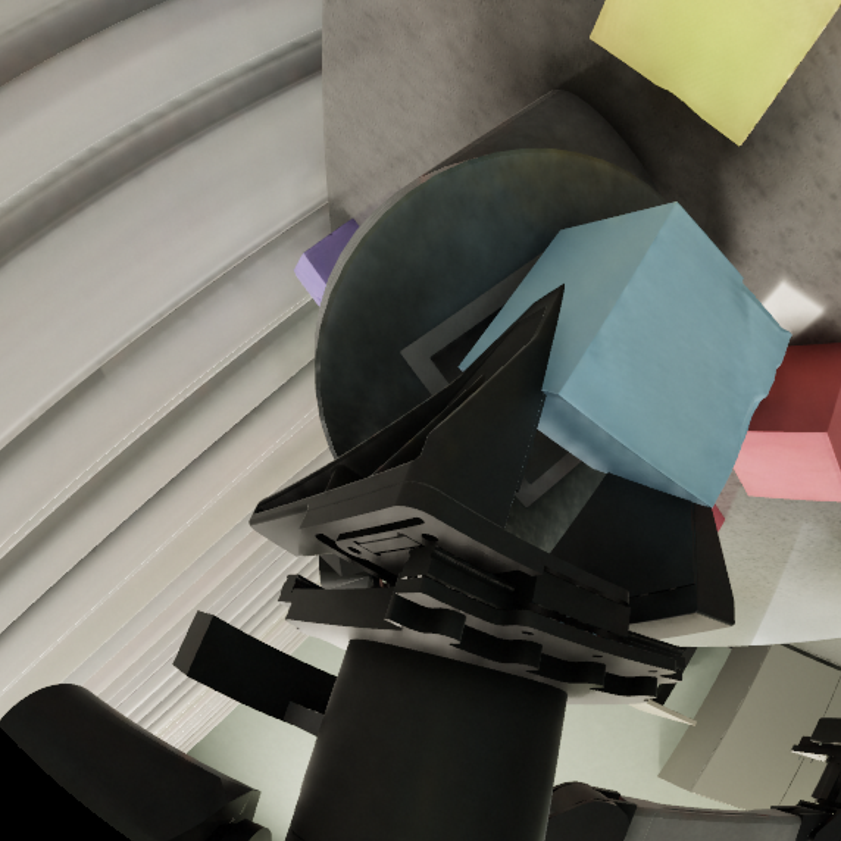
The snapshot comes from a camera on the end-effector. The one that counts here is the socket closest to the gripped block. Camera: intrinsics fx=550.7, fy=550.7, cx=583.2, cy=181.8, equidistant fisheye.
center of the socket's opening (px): x=548, y=376
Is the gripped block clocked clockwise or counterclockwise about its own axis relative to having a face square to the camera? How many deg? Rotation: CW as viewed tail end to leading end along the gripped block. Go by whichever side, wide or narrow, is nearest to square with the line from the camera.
clockwise, 30.9 degrees
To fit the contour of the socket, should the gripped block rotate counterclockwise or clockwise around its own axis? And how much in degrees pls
clockwise, 14.0 degrees
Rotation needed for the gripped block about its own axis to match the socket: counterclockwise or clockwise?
clockwise
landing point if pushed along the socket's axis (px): x=564, y=346
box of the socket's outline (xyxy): [429, 256, 647, 484]
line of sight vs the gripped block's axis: 33.3 degrees
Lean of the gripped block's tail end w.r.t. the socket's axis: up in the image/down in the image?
up
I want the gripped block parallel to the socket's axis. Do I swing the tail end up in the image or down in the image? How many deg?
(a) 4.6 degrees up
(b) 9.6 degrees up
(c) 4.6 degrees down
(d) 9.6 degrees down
d
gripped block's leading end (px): x=575, y=352
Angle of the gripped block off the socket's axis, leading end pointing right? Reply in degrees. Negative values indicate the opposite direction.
-7.0
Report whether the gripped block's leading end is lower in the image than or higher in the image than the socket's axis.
higher
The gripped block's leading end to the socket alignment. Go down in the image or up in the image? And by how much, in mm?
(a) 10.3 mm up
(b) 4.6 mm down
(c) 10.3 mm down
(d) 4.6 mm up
c
